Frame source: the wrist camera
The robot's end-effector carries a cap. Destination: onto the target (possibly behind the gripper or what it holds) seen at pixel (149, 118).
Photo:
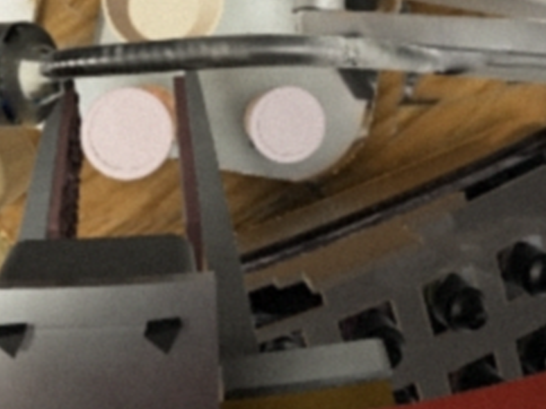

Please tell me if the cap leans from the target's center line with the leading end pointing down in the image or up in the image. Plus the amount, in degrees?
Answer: Hard to tell from this view: probably between 15° up and 13° down. I'd look again from closer, or from another side.
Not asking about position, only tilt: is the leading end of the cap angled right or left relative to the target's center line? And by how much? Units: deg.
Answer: Hard to tell from this view: probably between 25° left and 3° right. I'd look again from closer, or from another side.
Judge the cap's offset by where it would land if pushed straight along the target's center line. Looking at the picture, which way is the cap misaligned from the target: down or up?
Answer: Down
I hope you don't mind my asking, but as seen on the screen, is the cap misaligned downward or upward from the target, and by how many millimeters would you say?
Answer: Downward, 2 mm
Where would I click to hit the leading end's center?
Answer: [128, 134]
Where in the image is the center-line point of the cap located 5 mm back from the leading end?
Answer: [126, 132]
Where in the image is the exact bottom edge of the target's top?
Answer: [149, 154]
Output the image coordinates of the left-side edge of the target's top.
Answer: [113, 118]
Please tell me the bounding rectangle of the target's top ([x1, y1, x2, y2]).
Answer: [114, 83, 184, 153]
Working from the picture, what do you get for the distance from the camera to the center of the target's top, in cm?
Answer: 21.1 cm
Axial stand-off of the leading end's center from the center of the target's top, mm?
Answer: Hard to tell from nearly end-on: about 27 to 49 mm. A side view would settle it.
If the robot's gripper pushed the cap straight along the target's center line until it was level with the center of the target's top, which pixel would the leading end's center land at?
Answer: [135, 126]
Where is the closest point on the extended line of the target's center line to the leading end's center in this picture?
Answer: [144, 125]
